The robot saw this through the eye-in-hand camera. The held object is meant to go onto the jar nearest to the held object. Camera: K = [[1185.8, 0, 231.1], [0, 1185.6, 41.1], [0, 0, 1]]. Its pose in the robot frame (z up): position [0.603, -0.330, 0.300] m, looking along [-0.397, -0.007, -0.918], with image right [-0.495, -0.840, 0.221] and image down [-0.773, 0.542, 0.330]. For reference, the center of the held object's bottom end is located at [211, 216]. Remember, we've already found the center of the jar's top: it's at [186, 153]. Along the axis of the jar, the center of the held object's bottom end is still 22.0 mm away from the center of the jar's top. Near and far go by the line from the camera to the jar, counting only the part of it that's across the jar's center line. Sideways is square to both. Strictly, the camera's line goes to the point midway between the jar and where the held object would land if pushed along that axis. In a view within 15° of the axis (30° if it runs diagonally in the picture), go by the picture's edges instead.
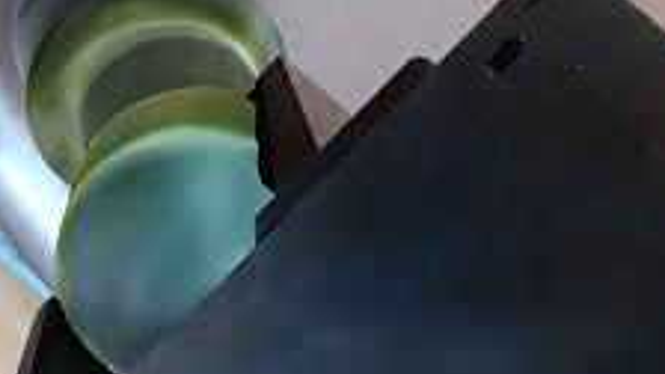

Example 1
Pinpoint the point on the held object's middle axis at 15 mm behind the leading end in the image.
[207, 256]

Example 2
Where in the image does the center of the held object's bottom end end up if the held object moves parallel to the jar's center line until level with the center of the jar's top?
[187, 162]

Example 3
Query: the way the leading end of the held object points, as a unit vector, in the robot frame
[-0.17, -0.18, -0.97]

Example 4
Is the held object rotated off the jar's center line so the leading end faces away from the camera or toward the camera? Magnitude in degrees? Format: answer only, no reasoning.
away, 8°

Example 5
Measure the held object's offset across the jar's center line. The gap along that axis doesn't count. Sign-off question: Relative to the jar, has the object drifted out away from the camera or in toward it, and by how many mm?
Out away from the camera, 1.7 mm

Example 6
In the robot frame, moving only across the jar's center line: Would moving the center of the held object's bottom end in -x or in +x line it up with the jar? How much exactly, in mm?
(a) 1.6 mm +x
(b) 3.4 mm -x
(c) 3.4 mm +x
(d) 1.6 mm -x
a

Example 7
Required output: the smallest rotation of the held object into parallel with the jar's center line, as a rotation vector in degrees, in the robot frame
[11, -10, 0]

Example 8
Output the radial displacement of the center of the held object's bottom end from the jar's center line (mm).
1.8 mm
